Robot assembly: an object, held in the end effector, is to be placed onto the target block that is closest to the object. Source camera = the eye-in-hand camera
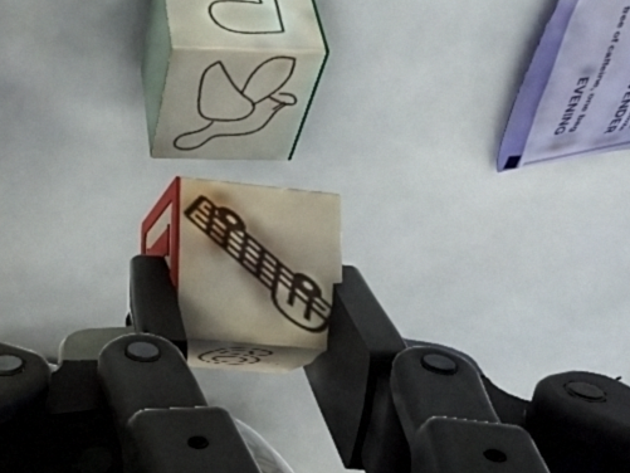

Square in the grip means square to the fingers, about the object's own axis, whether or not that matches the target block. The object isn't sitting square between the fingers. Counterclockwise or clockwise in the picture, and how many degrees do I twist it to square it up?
Counterclockwise, 7°

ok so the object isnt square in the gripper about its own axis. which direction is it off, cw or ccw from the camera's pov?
cw

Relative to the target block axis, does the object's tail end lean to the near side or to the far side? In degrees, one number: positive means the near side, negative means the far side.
-21

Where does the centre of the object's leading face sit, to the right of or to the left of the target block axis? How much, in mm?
4.0 mm left

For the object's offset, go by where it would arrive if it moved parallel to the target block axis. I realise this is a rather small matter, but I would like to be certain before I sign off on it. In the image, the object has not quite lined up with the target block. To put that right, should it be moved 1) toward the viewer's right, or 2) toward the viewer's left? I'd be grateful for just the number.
1

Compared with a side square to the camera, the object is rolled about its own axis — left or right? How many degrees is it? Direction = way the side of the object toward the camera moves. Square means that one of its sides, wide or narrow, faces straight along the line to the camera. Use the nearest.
17° right

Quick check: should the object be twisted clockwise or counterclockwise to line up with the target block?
counterclockwise

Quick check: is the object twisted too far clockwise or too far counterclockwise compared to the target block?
clockwise

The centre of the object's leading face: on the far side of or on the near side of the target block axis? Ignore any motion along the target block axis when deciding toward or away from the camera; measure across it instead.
far side

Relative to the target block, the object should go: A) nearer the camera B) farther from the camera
A

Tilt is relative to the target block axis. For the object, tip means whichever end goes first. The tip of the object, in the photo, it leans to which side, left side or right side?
right

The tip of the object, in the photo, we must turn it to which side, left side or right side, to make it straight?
left

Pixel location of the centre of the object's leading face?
[235, 209]

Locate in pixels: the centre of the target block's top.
[235, 108]

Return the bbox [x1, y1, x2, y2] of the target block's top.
[149, 46, 331, 162]

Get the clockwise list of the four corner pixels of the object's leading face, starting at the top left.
[175, 174], [341, 192], [285, 237], [141, 223]

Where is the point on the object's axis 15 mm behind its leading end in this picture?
[233, 284]

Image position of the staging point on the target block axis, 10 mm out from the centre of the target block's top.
[242, 143]

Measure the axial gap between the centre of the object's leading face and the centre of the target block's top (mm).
24.5

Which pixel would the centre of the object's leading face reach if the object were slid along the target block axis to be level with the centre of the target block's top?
[217, 120]

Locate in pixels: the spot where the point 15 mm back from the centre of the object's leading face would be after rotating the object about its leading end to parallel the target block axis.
[247, 270]
